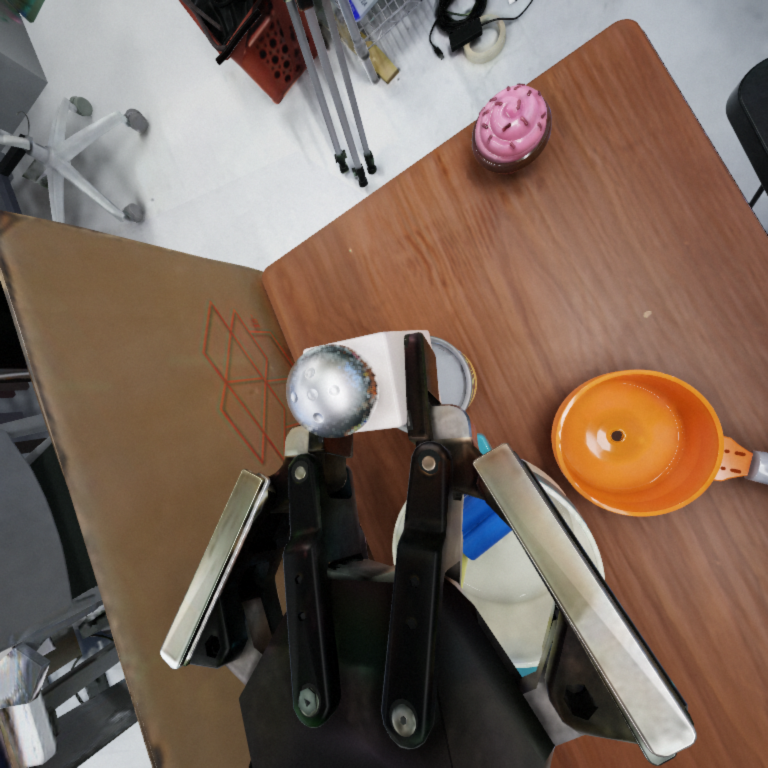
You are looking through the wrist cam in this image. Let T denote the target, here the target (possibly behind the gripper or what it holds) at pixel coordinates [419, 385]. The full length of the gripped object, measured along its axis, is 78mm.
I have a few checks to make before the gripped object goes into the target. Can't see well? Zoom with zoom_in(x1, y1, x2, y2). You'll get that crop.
zoom_in(210, 150, 560, 500)
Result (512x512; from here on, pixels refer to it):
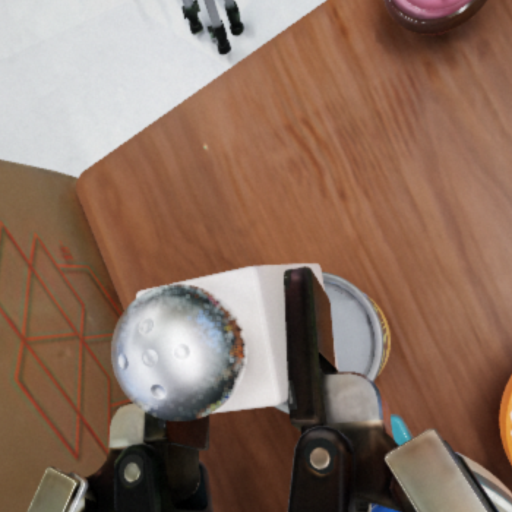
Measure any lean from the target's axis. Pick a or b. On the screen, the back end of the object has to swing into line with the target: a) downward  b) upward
b
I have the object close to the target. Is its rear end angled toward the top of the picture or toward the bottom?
Bottom
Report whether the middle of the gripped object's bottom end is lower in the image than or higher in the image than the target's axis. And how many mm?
Higher, 7 mm
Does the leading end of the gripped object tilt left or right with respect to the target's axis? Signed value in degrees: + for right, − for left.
-1
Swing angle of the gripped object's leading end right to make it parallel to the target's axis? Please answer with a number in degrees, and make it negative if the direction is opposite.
1
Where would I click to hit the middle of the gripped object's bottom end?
[276, 328]
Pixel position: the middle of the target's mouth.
[307, 344]
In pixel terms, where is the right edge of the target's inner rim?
[375, 345]
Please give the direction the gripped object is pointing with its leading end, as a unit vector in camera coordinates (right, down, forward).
[0.32, -0.09, 0.94]
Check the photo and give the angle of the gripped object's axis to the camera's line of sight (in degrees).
16°
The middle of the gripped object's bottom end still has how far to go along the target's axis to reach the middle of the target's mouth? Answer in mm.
Can't tell exactly when looking along the axis: probably 56 to 79 mm. A side view would settle it.
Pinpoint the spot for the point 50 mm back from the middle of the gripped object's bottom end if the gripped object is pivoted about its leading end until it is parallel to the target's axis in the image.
[209, 329]
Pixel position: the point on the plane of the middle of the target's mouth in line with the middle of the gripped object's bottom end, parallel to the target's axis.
[321, 328]
